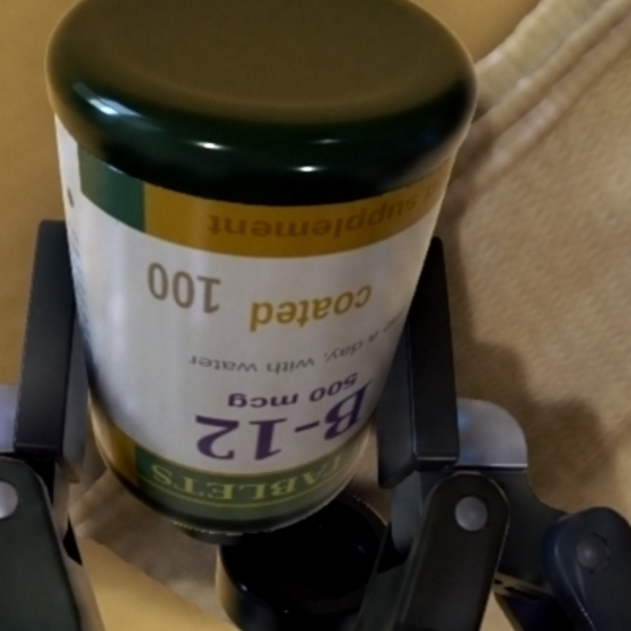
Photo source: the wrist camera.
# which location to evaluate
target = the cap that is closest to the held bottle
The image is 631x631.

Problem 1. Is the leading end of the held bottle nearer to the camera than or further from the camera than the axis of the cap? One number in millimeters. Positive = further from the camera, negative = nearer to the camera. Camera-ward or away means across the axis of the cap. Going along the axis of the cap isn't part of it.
3.6

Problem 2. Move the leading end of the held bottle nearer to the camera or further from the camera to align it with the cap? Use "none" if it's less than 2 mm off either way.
nearer

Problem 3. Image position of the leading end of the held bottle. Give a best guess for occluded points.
(225, 479)

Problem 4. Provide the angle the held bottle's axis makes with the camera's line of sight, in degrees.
31°

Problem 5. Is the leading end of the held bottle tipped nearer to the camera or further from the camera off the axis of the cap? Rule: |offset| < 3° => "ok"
further

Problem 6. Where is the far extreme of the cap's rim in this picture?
(312, 494)

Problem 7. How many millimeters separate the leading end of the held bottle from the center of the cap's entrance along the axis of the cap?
13.1 mm

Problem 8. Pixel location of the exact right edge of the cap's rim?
(380, 550)

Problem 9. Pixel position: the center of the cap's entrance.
(309, 544)

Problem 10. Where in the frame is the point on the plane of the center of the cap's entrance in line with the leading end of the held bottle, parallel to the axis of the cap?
(223, 522)

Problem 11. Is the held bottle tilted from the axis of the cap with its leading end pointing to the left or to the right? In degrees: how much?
left, 2°
